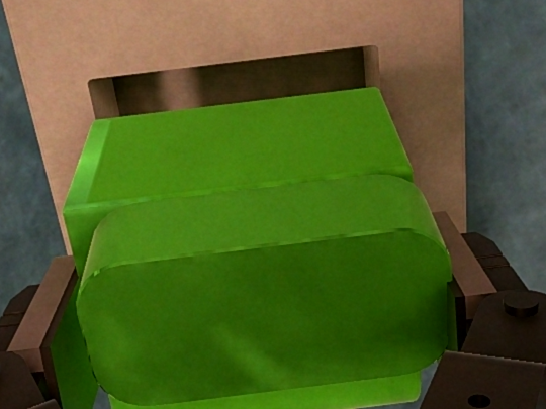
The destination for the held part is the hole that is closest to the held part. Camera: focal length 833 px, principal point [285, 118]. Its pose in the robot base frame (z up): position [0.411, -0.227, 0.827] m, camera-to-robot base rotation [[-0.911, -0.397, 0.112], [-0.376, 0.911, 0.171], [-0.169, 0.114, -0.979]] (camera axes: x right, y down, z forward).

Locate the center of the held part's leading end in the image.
[253, 227]

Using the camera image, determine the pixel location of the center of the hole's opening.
[250, 192]

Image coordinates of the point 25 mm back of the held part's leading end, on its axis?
[256, 295]

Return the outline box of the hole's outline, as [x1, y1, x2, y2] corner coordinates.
[86, 44, 393, 320]

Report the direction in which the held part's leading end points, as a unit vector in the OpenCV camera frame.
[-0.06, -0.42, 0.90]

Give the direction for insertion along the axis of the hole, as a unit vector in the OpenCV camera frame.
[-0.06, -0.42, 0.91]

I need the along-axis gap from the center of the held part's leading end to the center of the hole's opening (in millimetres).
9

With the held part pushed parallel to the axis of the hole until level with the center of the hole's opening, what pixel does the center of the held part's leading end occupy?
[252, 206]

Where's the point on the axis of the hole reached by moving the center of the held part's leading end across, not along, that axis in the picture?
[251, 212]

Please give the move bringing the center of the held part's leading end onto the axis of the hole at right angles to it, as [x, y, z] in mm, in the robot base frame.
[1.4, -3.5, 1.3]

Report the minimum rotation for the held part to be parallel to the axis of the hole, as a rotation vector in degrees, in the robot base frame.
[0, 0, 0]

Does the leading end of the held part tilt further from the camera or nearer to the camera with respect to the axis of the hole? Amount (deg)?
0 deg

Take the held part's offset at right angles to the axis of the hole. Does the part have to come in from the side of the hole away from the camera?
Yes

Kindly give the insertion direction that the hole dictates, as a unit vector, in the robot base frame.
[0.32, -0.20, -0.92]

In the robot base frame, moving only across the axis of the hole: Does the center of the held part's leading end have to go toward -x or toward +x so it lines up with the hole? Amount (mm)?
1 mm +x

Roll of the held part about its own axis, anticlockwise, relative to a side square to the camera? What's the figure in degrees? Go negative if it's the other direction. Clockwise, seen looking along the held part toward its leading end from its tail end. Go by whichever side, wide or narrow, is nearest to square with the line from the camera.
4
